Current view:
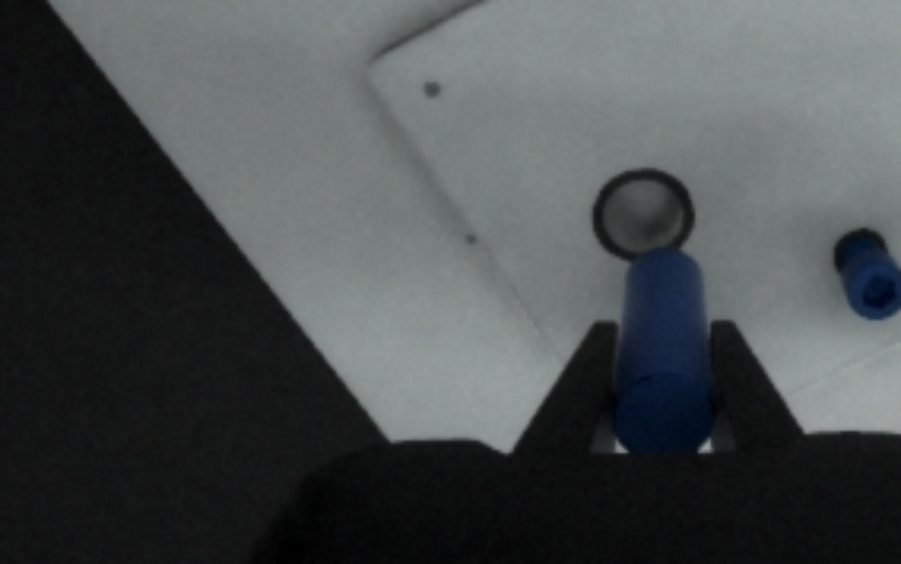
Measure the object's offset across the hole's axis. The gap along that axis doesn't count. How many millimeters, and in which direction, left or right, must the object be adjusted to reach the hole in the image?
4.0 mm, left

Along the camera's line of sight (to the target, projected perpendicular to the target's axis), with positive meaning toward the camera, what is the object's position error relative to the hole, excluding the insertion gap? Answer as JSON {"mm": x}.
{"mm": -8.7}

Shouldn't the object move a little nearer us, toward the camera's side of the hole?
Yes

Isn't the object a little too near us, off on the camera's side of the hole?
No
